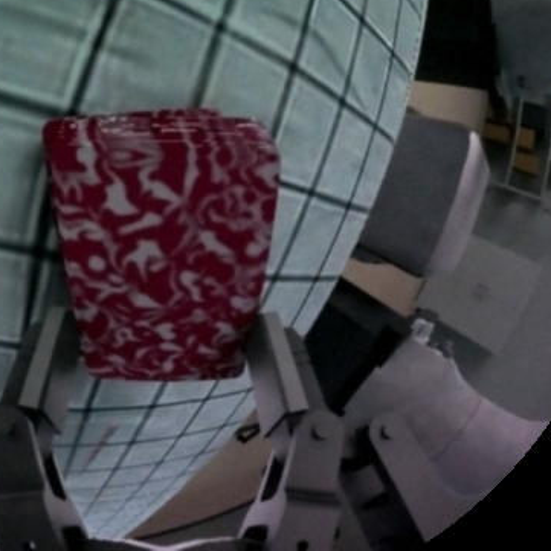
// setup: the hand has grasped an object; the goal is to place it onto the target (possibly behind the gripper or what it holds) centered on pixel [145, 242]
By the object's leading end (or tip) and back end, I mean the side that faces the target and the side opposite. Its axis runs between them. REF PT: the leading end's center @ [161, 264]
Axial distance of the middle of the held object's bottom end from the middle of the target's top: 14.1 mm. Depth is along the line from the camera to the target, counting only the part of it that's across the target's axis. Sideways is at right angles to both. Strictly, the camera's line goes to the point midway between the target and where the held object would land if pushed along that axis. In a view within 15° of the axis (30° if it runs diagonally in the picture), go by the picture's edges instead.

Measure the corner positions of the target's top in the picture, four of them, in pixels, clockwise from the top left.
[39, 120], [222, 105], [215, 312], [83, 348]

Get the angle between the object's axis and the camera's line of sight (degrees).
33°

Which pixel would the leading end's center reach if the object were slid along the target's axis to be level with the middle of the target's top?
[146, 243]

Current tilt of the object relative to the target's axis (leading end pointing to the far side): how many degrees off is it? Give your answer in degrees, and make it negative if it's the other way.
11

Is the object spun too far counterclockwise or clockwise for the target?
Clockwise

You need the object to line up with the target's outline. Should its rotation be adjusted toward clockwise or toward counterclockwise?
It should be adjusted toward counterclockwise.

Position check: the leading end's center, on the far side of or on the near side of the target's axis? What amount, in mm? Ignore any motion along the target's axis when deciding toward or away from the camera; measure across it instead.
Far side, 0.4 mm

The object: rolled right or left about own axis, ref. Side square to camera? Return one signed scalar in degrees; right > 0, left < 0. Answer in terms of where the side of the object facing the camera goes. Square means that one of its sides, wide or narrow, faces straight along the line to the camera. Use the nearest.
-2

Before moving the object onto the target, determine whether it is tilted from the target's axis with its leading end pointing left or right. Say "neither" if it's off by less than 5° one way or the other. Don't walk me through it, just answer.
Right
